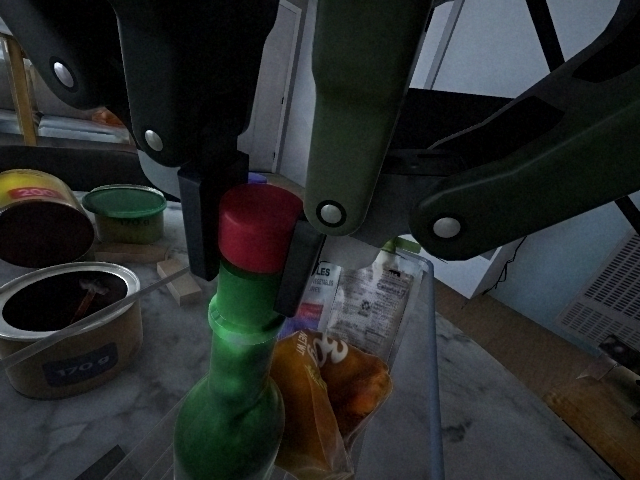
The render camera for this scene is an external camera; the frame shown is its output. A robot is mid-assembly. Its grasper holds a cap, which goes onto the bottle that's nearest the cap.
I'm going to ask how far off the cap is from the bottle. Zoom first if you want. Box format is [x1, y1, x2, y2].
[200, 180, 330, 310]
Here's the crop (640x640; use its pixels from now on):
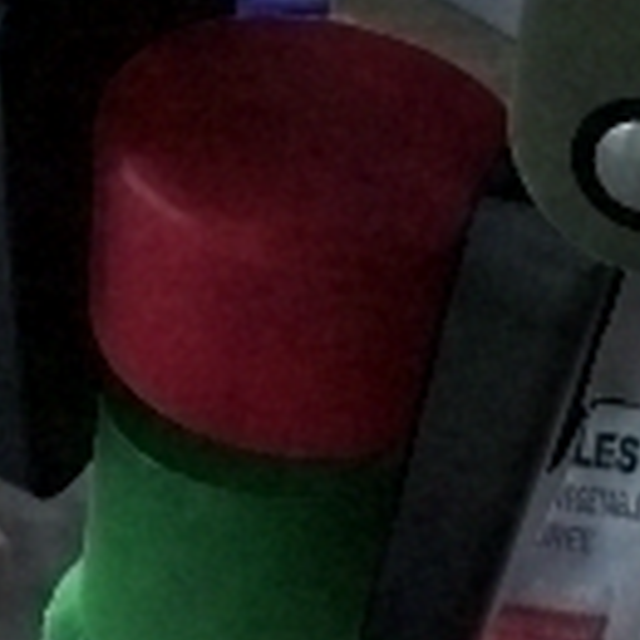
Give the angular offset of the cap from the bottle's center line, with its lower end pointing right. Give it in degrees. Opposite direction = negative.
-1
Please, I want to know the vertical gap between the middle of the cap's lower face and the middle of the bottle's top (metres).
0.0062
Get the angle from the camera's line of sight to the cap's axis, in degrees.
48
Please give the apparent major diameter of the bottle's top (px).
346
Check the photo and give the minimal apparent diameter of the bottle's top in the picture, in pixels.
181
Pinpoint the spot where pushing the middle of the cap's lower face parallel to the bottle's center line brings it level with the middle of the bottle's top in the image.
(287, 396)
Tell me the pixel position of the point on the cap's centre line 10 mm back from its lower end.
(325, 181)
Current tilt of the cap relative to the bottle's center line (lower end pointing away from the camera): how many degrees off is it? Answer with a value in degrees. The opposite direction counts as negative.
14
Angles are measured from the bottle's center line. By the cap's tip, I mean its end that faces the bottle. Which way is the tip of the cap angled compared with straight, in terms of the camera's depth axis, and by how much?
Away from the camera, 14°
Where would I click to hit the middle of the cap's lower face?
(300, 311)
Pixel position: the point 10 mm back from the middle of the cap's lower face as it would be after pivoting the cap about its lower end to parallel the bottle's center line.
(324, 160)
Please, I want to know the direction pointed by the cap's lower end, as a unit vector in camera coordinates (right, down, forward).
[-0.28, 0.74, 0.62]
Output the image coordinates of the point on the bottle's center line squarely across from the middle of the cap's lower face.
(293, 311)
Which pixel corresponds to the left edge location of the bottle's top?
(103, 373)
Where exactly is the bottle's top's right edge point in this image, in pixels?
(447, 417)
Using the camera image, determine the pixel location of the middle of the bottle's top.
(280, 396)
